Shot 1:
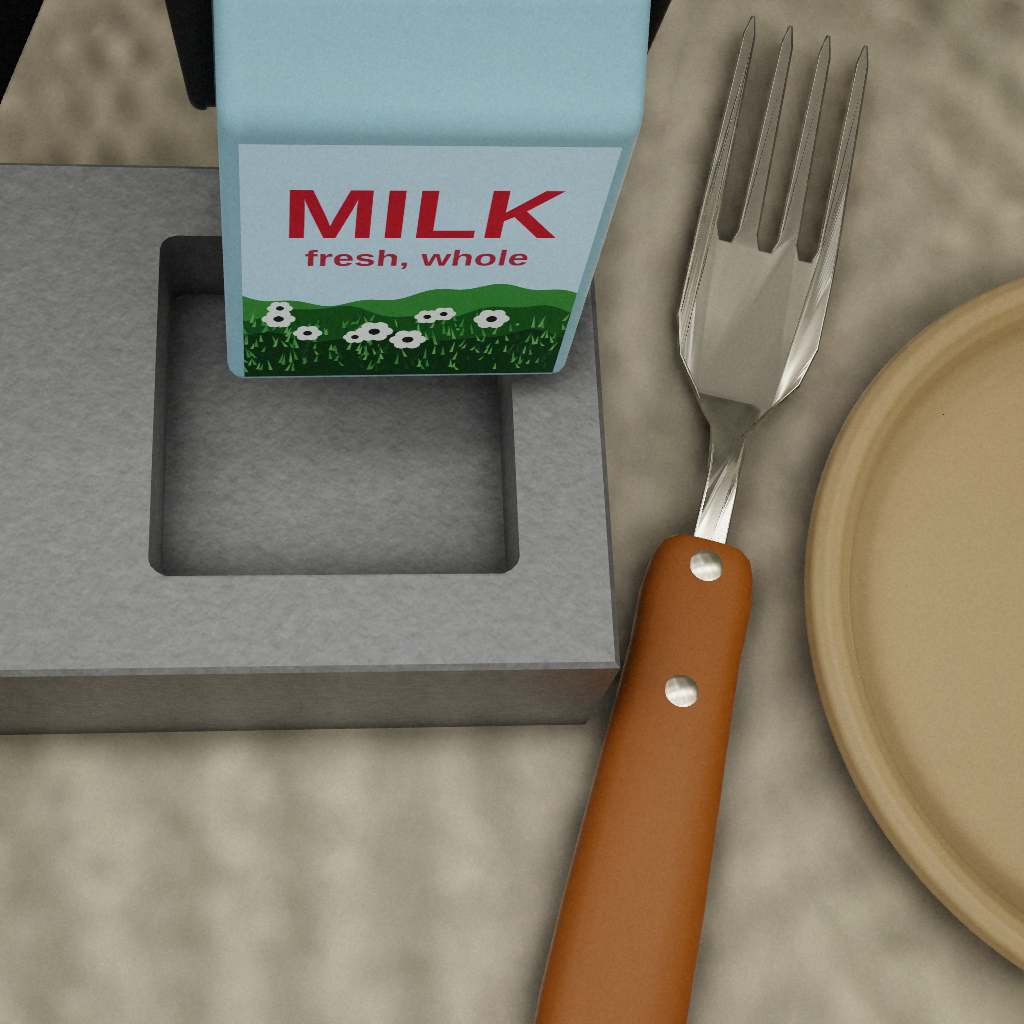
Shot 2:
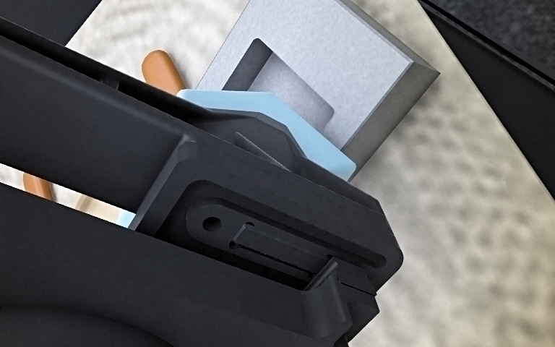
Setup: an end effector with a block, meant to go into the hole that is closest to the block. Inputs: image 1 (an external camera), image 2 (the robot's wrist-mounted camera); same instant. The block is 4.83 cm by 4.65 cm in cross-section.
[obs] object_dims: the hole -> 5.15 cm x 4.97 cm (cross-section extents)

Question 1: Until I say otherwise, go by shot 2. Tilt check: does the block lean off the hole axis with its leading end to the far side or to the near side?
far side

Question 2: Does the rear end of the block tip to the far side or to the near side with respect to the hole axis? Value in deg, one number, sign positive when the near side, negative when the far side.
2.2

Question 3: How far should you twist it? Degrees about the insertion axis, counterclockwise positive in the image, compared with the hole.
-2.4

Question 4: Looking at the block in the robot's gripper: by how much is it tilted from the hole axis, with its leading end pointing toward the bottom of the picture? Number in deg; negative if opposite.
-4.5

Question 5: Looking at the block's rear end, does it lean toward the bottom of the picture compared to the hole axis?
yes

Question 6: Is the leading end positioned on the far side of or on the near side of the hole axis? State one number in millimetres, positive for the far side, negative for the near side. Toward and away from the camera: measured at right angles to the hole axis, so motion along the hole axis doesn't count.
-14.0

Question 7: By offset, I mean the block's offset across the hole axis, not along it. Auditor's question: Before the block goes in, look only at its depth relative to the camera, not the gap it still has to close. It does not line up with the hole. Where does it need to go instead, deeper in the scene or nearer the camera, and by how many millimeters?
Deeper in the scene, 14.0 mm

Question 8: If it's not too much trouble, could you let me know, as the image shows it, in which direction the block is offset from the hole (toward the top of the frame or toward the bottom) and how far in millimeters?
Toward the bottom of the frame, 21.7 mm

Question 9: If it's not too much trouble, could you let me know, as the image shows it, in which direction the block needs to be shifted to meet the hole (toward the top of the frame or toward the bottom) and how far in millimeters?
Toward the top of the frame, 21.7 mm

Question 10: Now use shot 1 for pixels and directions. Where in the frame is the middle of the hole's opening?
[335, 399]

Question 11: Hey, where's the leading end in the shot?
[388, 234]

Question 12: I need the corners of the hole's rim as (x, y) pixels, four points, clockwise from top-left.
[160, 235], [505, 240], [520, 573], [147, 576]

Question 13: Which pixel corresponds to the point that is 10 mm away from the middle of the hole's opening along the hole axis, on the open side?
[335, 368]

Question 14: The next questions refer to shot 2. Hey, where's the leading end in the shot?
[284, 171]

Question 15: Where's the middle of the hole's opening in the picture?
[261, 118]

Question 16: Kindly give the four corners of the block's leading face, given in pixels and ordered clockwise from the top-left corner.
[272, 90], [359, 165], [295, 251], [220, 176]

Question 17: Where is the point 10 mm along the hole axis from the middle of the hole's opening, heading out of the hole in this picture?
[247, 117]

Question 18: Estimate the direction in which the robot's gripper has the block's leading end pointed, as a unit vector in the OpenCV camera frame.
[0.52, -0.11, 0.85]

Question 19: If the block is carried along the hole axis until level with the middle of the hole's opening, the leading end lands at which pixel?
[288, 171]

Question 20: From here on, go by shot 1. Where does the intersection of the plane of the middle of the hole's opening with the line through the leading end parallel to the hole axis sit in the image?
[388, 245]

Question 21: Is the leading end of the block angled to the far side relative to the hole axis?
no

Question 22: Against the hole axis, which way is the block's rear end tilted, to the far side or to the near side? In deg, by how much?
far side, 4.6 deg
